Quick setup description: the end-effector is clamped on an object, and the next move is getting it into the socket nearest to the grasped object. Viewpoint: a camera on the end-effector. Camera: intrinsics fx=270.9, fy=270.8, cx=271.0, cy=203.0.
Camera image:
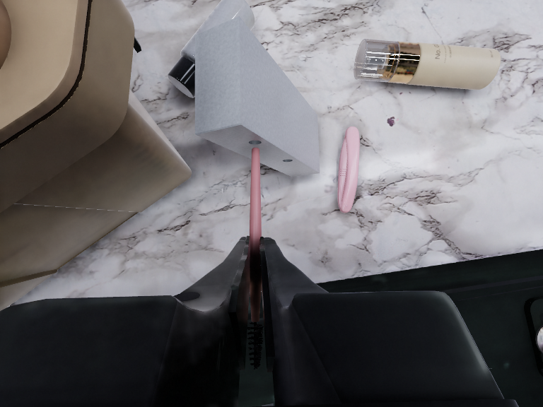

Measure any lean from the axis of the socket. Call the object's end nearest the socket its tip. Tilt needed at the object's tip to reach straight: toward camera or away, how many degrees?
Toward, 5°

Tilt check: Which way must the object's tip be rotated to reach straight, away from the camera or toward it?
The tip must be rotated 5° toward the camera.

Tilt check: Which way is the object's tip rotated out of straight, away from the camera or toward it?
The tip is rotated 5° away from the camera.

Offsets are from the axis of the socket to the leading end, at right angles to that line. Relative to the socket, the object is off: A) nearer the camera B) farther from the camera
B

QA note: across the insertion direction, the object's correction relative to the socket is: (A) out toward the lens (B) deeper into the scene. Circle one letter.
A

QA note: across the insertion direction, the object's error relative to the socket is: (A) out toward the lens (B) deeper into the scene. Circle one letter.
B
